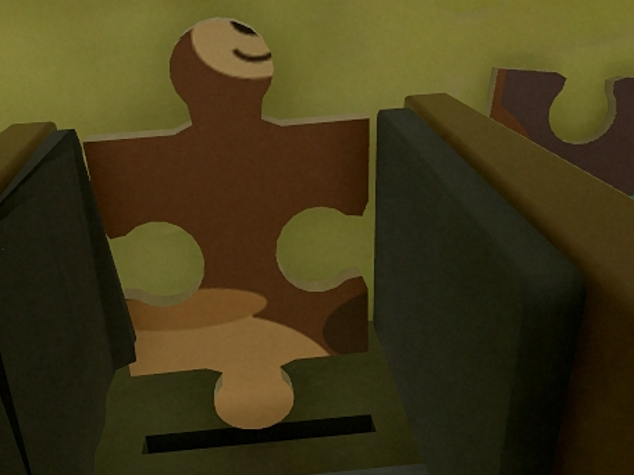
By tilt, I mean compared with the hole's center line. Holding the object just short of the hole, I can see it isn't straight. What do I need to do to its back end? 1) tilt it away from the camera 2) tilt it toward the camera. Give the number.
1
